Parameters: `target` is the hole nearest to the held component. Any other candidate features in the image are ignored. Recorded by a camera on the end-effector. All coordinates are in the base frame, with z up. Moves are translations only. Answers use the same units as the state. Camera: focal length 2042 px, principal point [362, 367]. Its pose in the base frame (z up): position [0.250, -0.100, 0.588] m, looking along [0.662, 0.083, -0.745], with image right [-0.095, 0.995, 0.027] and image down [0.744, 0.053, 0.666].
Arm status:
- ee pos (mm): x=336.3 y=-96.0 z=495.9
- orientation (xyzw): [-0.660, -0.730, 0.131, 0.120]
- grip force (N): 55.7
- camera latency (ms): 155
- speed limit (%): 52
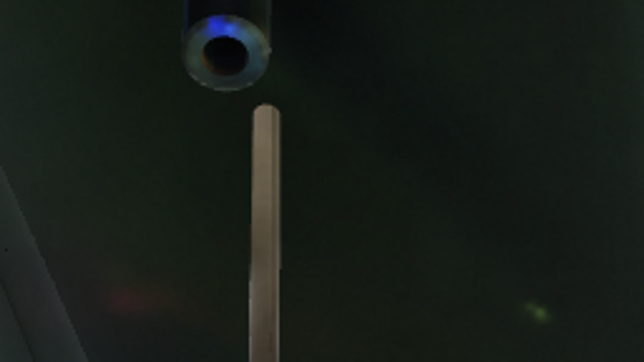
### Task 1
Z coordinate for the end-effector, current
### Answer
495.9 mm
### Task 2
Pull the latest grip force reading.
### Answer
55.7 N
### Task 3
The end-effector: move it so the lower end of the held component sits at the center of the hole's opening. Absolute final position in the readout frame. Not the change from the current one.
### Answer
x=336.2 y=-99.2 z=488.7
